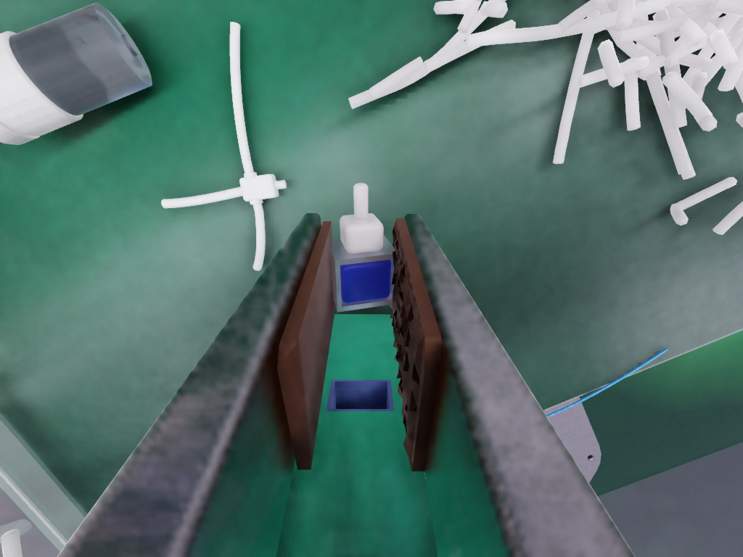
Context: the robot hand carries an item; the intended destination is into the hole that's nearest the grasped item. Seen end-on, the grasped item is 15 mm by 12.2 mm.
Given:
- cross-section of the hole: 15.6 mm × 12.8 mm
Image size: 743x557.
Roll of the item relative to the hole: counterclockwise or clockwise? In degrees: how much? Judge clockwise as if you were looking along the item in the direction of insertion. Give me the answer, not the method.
15° counterclockwise
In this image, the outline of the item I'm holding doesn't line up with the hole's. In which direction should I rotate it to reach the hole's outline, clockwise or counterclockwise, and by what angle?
Clockwise, 15°.
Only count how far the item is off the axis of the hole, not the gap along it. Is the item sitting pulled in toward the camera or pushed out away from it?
Pushed out away from the camera, 1.8 mm.
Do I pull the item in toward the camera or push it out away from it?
Pull it in toward the camera, 1.8 mm.
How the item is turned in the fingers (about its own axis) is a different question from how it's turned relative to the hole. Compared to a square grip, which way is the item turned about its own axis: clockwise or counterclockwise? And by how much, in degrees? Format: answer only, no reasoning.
15° counterclockwise
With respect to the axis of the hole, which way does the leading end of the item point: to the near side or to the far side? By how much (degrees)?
13° to the far side
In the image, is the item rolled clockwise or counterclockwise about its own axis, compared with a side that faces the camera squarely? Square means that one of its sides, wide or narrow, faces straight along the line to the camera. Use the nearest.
Counterclockwise
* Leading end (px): [361, 295]
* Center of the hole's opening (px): [360, 394]
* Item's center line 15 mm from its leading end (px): [361, 242]
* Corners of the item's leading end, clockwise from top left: [329, 287], [382, 281], [396, 303], [337, 312]
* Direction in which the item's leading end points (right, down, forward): [-0.01, 0.88, 0.48]
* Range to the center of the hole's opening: 10.1 cm
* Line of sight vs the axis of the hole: 55°
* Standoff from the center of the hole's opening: 28.7 mm
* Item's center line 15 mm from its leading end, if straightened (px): [361, 238]
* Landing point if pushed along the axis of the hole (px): [361, 390]
